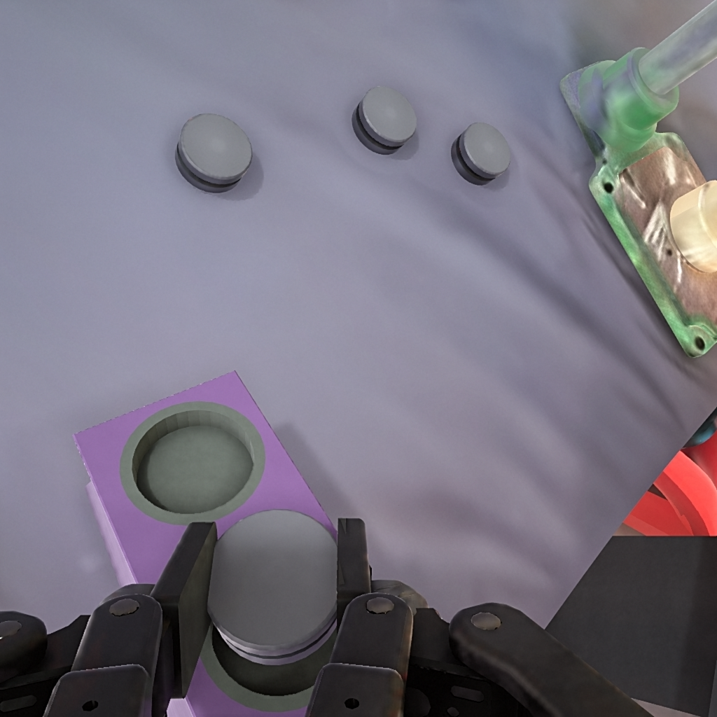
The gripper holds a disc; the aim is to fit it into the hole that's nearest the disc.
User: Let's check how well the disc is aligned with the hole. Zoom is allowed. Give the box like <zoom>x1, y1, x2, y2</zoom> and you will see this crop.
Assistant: <zoom>100, 417, 400, 717</zoom>
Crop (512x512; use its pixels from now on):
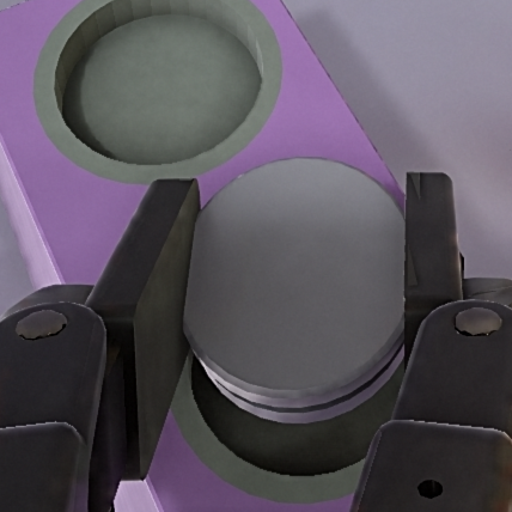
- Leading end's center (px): [306, 305]
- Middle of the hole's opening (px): [308, 345]
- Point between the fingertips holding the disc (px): [303, 238]
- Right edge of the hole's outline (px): [425, 350]
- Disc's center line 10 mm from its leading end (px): [300, 281]
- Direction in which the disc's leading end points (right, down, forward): [-0.02, 0.63, 0.78]
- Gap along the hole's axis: 14.2 mm
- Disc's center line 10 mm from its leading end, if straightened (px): [307, 281]
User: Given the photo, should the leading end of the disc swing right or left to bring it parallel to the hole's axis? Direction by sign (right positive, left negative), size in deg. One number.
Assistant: -6
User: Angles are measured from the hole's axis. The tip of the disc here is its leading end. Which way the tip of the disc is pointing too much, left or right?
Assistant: It points too much to the right.
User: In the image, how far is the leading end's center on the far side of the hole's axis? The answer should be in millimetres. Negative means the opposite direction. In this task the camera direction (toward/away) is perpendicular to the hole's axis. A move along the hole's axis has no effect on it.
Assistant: +1.6
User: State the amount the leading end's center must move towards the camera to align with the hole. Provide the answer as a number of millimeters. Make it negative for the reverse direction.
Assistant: +1.6
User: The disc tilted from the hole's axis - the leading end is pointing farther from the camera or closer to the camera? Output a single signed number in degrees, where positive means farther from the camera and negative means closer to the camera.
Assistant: +1
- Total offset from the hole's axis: 1.8 mm
